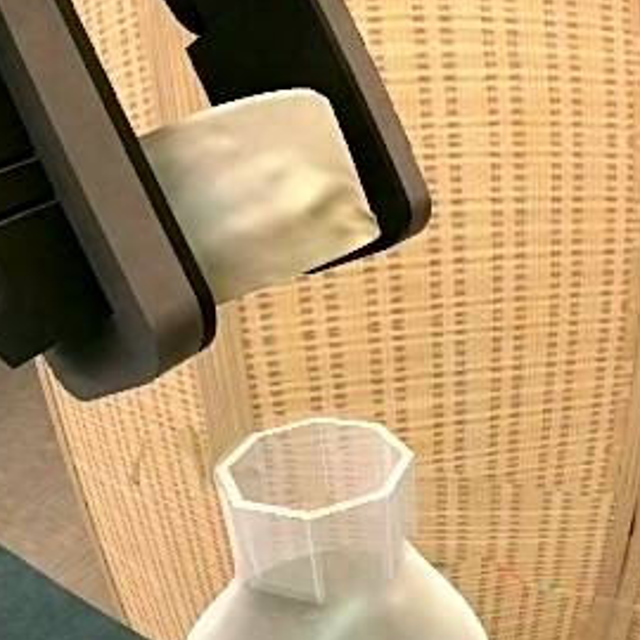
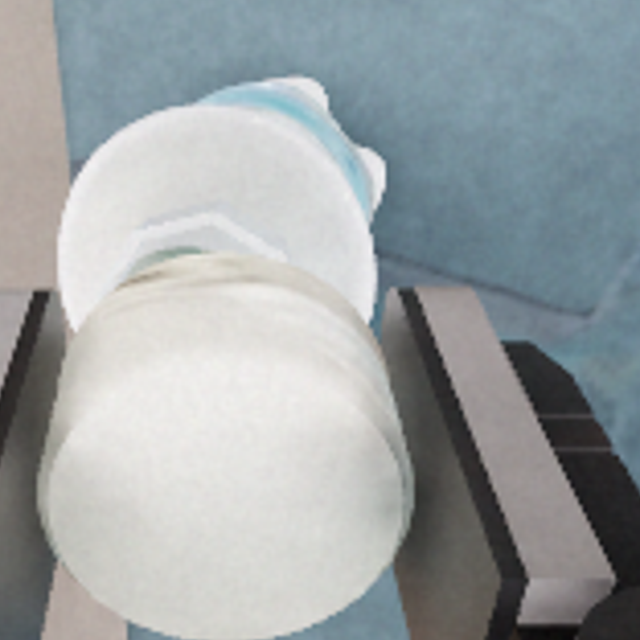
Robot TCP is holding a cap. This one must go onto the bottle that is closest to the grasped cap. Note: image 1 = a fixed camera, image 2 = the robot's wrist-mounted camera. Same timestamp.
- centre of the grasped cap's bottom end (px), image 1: [245, 278]
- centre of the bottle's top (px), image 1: [313, 461]
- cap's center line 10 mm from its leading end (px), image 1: [213, 196]
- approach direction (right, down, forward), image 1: [0.11, 0.86, 0.50]
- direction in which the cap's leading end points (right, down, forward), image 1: [0.33, 0.86, 0.40]
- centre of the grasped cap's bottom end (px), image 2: [223, 404]
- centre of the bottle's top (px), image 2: [197, 318]
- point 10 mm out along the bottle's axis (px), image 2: [189, 338]
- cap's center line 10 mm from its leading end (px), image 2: [223, 465]
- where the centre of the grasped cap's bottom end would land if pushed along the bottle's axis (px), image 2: [236, 336]
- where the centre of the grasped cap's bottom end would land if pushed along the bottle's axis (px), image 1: [276, 473]

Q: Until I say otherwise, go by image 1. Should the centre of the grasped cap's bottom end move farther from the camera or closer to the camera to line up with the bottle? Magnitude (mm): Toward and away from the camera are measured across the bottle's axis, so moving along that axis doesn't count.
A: 2 mm farther

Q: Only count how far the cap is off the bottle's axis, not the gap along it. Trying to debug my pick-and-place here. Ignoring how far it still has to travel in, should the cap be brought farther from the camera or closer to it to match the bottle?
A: Farther

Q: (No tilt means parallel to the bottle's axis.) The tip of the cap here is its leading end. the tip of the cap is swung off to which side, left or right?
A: right

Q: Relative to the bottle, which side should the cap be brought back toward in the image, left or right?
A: Right

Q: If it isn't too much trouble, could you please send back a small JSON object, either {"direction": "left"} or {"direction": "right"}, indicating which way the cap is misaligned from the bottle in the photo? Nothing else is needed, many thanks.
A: {"direction": "left"}

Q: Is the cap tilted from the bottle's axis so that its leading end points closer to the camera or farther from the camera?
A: closer

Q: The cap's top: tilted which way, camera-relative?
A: Away from the camera.

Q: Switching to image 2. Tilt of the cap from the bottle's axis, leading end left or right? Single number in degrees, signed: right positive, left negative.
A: -4

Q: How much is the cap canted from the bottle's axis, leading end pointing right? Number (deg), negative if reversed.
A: -4
